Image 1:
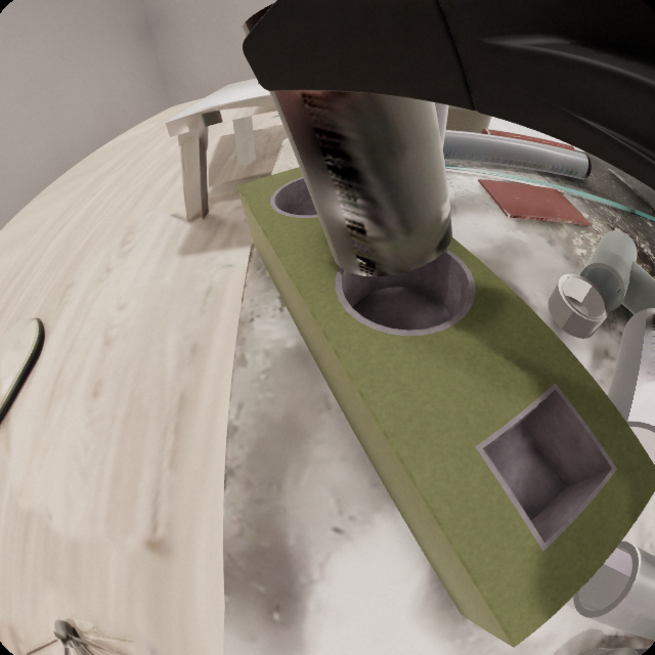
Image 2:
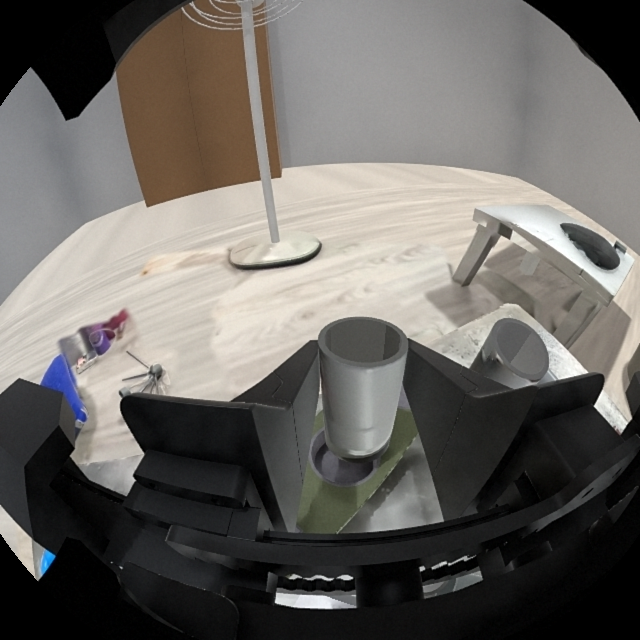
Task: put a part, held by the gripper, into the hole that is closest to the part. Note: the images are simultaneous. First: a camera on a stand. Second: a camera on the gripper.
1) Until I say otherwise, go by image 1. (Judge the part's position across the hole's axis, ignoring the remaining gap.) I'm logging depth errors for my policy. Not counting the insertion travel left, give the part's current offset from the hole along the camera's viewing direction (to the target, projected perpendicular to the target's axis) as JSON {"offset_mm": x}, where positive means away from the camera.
{"offset_mm": 7.8}

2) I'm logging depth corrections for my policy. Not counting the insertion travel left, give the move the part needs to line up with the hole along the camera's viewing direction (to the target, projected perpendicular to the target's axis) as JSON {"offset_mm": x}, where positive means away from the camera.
{"offset_mm": -7.8}

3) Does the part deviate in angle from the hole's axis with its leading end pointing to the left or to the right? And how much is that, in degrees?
13° right

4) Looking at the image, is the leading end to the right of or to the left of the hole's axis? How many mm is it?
5.1 mm left

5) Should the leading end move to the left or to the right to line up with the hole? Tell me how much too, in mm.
5.1 mm right

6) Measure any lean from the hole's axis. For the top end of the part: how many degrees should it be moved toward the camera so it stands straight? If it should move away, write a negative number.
+2°

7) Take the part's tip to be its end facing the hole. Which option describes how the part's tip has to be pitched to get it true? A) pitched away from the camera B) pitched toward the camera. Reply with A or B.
A
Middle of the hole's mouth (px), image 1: (406, 278)
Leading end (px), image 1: (391, 237)
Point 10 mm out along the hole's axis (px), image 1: (410, 250)
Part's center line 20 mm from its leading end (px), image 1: (376, 171)
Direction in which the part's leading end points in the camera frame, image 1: [0.30, 0.65, 0.69]
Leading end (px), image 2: (357, 436)
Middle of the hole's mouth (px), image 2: (344, 453)
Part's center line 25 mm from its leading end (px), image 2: (359, 405)
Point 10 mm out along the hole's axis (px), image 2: (344, 447)
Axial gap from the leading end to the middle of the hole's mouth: 7.7 mm
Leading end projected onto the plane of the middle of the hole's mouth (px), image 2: (356, 441)
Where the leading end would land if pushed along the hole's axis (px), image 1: (390, 258)

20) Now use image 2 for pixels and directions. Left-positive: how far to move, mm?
5.8 mm

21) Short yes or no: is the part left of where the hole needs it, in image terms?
No
